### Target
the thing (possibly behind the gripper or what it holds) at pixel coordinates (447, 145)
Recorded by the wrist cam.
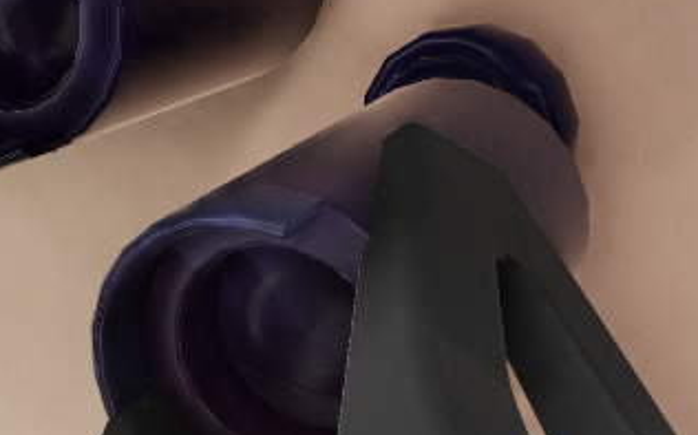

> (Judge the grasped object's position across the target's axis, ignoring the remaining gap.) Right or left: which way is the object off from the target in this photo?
It's off to the right.

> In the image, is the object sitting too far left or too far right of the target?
Right

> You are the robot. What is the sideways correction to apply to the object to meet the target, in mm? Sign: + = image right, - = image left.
-3.1 mm

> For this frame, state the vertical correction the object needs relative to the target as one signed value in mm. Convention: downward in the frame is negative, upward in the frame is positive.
+6.3 mm

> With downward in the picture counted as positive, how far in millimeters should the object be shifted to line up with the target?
-6.3 mm

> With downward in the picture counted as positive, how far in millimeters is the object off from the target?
+6.3 mm

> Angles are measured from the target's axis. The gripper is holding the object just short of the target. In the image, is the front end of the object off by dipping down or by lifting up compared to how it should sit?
up

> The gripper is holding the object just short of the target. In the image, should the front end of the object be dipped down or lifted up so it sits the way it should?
down

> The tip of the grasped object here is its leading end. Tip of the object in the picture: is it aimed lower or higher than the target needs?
higher
